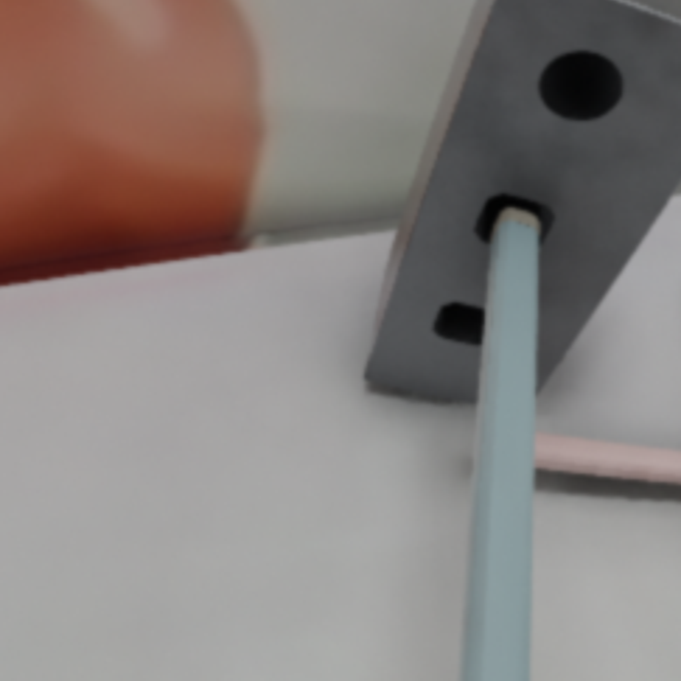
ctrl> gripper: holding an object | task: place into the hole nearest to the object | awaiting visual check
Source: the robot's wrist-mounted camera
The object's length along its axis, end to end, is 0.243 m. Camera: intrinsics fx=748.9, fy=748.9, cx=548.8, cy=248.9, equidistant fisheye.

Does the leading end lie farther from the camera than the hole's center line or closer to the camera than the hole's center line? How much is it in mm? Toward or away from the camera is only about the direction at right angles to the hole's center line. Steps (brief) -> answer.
Leading end at [516, 223], hole at [514, 224]
Gap along the axis ≈ 4.8 mm
Pushed straight in, it lands at [517, 204]
Its miss has a component of 20.1 px closer to the camera
Scale that way ≈ 4.17 px/mm
Offset = 20.1 / 4.17 = 4.8 mm
Answer: Closer, 4.8 mm
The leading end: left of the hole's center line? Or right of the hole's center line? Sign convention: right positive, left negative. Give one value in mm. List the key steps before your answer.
Leading end at [516, 223], hole at [514, 224]
Gap along the axis ≈ 4.8 mm
Pushed straight in, it lands at [517, 204]
Its miss has a component of 1.7 px right
Scale that way ≈ 5.79 px/mm
Offset = 1.7 / 5.79 = 0.3 mm
Answer: 0.3
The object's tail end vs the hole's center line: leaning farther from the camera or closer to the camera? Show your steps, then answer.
If it were straight, the object would be seen about 45° from end-on
It's seen about 35° from end-on
Its tail end leans 45 - 35 = 10° closer to the camera, so its leading end points farther from the camera
Answer: Closer
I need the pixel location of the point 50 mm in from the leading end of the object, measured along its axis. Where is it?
[502, 469]
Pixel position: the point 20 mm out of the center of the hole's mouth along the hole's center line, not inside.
[508, 313]
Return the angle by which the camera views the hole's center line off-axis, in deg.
45 degrees
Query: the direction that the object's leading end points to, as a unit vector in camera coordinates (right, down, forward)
[0.00, -0.60, 0.80]
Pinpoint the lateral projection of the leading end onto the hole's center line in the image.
[513, 243]
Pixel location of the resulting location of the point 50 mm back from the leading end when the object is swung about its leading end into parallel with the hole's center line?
[501, 505]
